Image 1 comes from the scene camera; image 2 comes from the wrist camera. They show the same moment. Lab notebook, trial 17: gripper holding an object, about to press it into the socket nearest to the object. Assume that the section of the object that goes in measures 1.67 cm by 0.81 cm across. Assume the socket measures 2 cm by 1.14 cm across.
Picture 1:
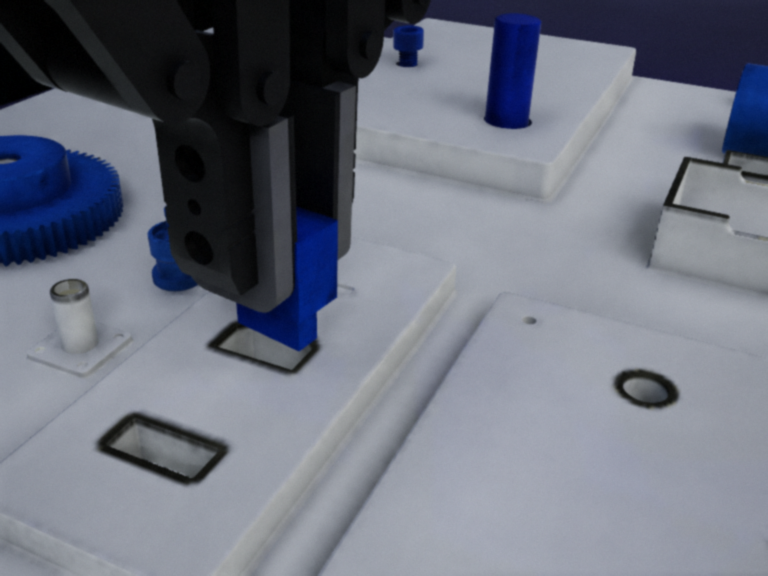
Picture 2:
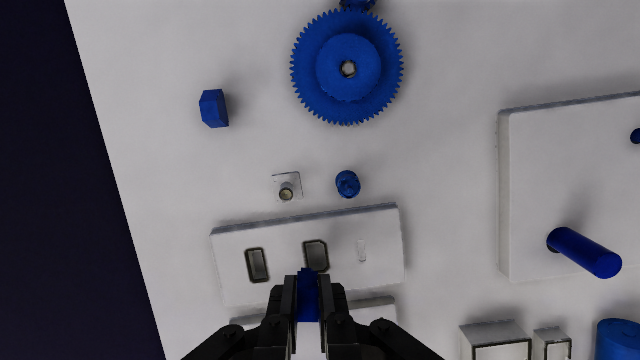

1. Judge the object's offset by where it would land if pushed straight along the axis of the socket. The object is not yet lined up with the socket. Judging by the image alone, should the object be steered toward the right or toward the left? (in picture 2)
Toward the right
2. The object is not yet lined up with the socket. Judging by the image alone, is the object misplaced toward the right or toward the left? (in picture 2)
Toward the left
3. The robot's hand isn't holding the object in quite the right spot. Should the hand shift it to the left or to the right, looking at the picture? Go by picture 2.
It should shift it to the right.
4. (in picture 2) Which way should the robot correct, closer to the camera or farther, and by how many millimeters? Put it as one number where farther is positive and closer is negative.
-9 mm
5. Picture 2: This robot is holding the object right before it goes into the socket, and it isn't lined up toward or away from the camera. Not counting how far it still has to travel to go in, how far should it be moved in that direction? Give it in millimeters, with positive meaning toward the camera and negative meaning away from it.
+9 mm
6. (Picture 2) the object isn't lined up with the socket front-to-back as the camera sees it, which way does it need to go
forward, toward the camera
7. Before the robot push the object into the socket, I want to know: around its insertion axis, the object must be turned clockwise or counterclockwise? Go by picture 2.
Counterclockwise
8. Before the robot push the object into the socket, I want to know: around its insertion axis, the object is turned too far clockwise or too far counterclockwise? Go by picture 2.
Too far clockwise
